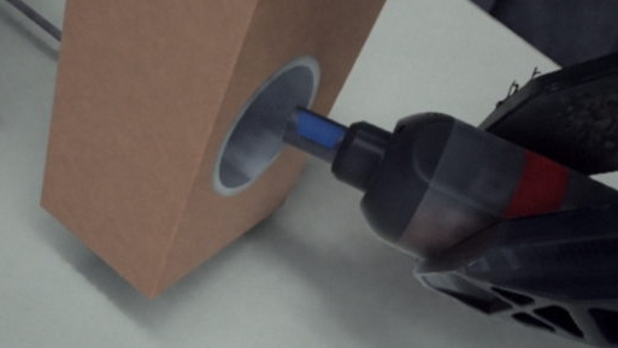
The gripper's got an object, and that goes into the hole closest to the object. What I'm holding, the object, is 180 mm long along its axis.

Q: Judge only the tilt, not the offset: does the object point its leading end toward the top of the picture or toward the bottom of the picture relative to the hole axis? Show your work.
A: Leading end at (289, 123)
50 mm back along its center line: (472, 206)
If it were straight, that would be at (453, 243)
The difference has a component of 42.7 px toward the top of the picture
At about 4.17 px/mm, that's 42.7 / 4.17 = 10.2 mm
Its tail end leans asin(10.2 / 50) = 12° that way, so its leading end points toward the bottom of the picture
So: Down
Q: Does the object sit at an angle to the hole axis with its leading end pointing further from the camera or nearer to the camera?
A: Nearer
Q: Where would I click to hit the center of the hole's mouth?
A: (268, 129)
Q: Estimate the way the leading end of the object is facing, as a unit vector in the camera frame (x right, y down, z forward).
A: [-0.91, -0.42, 0.06]
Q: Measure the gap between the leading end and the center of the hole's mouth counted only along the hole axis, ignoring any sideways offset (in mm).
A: 3.0
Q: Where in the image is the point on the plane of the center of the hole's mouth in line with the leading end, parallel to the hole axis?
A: (280, 116)
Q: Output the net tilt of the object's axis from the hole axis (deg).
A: 14
